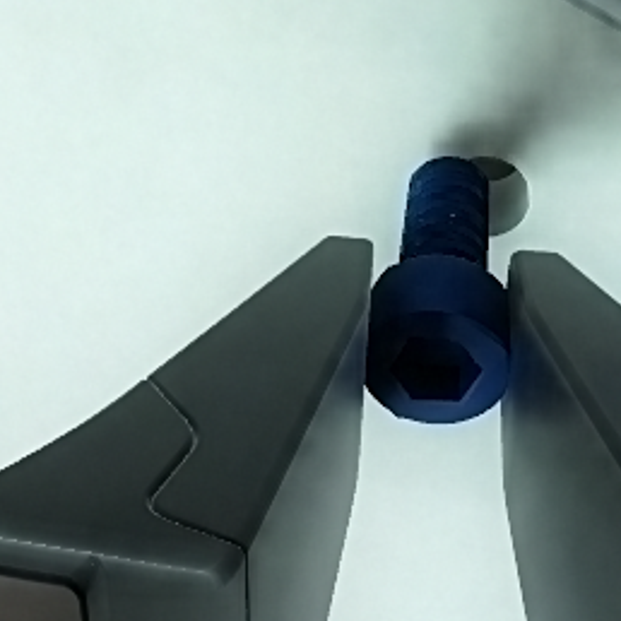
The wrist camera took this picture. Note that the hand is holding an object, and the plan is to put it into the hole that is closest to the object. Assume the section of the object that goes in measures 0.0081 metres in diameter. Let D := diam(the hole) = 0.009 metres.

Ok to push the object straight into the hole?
Not yet. Tilt the object's tail end 8 deg closer to the camera, pivoting on its leading end. Move the object 3.7 mm right and 2.3 mm farther from the camera. Then slide it straight in.
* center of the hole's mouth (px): (485,197)
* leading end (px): (449,187)
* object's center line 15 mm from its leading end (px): (442,275)
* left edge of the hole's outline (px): (441,195)
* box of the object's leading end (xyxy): [408, 152, 489, 220]
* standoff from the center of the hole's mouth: 2.9 mm
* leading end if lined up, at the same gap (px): (485,209)
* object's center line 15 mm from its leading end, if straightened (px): (443,256)
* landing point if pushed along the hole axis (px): (450,175)
